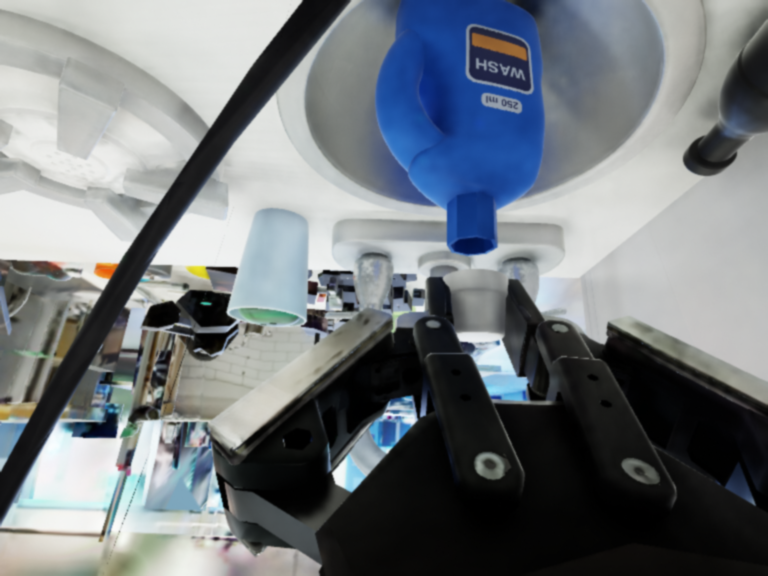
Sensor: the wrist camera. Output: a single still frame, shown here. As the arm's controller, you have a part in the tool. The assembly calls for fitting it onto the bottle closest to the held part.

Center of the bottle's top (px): (472, 246)
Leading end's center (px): (474, 279)
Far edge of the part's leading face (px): (474, 289)
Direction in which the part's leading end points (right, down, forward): [0.05, -0.95, 0.31]
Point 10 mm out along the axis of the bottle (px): (472, 269)
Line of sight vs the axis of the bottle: 65.8 deg
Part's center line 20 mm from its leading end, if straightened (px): (475, 329)
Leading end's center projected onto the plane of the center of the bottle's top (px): (473, 247)

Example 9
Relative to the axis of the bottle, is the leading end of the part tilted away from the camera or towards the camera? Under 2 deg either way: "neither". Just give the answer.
neither

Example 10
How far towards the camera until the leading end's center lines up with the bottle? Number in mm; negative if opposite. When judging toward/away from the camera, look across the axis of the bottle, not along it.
1.6
